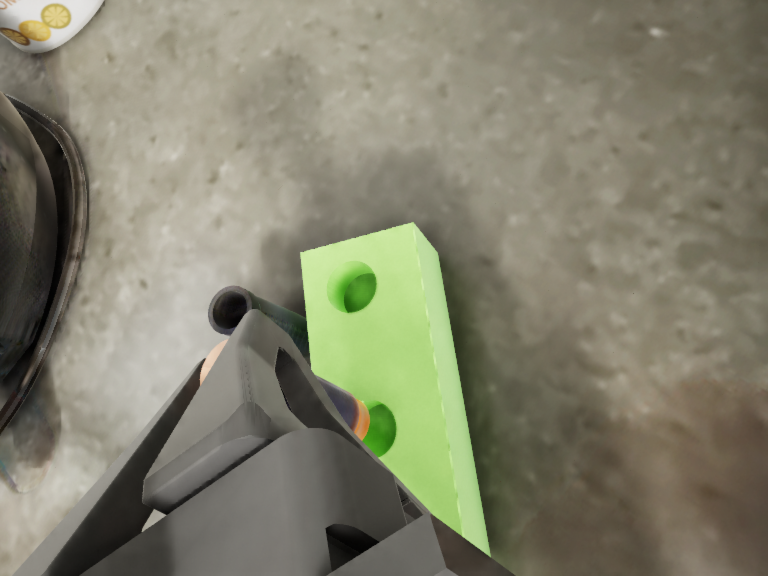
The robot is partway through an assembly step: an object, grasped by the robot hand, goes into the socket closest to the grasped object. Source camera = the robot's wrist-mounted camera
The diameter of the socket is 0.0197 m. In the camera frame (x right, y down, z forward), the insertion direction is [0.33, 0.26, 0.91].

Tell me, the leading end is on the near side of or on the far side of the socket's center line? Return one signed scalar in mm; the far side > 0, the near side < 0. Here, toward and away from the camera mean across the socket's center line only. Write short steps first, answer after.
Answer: Leading end at [348, 423], socket at [368, 429]
Gap along the axis ≈ 13.0 mm
Pushed straight in, it lands at [363, 425]
Its miss has a component of 6.1 px to the far side
Scale that way ≈ 2.75 px/mm
Offset = 6.1 / 2.75 = 2.2 mm
Answer: 2.2
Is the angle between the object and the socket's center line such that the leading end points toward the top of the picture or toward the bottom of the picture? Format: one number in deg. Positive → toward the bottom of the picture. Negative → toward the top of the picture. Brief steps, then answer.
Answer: Leading end at [348, 423]
30 mm back along its center line: [291, 398]
If it were straight, that would be at [306, 418]
The difference has a component of 17.6 px toward the top of the picture
At about 3.69 px/mm, that's 17.6 / 3.69 = 4.8 mm
Its rear end leans asin(4.8 / 30) = 9° that way, so its leading end points toward the bottom of the picture
Answer: 9
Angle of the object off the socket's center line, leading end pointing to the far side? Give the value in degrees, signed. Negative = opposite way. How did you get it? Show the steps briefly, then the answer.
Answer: Leading end at [348, 423]
30 mm back along its center line: [291, 398]
If it were straight, that would be at [306, 418]
The difference has a component of 19.2 px to the far side
At about 3.21 px/mm, that's 19.2 / 3.21 = 6.0 mm
Its rear end leans asin(6.0 / 30) = 12° that way, so its leading end points to the near side
Answer: -12
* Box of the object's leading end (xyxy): [327, 398, 370, 449]
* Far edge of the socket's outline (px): [342, 425]
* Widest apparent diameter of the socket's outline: 60 px
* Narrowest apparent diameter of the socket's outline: 54 px
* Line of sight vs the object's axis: 35 deg
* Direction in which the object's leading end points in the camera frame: [0.49, 0.41, 0.77]
